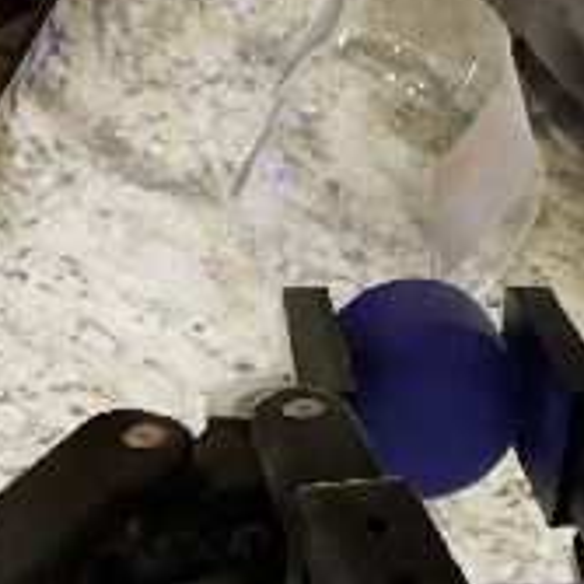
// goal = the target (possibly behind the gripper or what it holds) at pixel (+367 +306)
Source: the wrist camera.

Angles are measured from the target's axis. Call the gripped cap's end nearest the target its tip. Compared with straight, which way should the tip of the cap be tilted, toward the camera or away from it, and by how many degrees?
Toward the camera, 6°
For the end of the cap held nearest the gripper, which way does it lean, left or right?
right
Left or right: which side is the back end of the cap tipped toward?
Right
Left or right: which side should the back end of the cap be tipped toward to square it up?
Left
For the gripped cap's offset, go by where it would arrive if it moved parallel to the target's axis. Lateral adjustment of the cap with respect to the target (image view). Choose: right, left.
Left
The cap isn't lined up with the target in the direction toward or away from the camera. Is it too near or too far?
Too far
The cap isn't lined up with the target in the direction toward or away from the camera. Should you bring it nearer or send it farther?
Nearer
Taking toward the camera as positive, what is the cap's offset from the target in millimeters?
-2.5 mm
